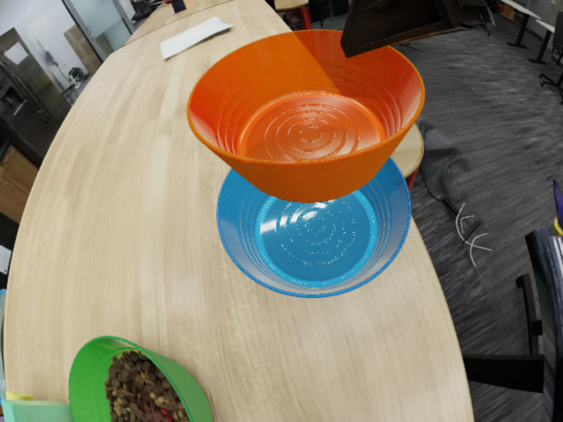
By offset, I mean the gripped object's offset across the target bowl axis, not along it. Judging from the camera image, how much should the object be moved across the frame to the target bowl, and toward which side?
3 mm toward the left
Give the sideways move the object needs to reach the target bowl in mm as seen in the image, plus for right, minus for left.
-3 mm
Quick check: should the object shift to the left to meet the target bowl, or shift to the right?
It should shift to the left.
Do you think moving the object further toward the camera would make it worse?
No
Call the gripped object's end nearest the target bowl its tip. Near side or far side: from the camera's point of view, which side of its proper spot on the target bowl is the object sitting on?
Far side
